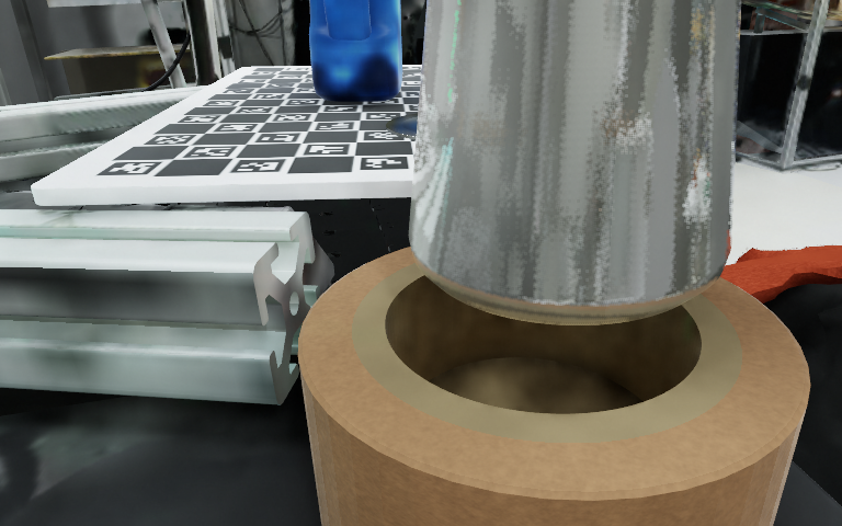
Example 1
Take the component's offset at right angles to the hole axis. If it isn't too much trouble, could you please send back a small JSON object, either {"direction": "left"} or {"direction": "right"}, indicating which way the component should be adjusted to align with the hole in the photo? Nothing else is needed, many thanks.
{"direction": "left"}
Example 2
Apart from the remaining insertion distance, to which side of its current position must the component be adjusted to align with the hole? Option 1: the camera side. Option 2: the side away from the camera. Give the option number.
1
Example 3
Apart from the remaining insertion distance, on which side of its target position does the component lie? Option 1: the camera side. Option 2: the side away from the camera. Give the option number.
2
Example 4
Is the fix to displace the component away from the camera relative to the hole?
No
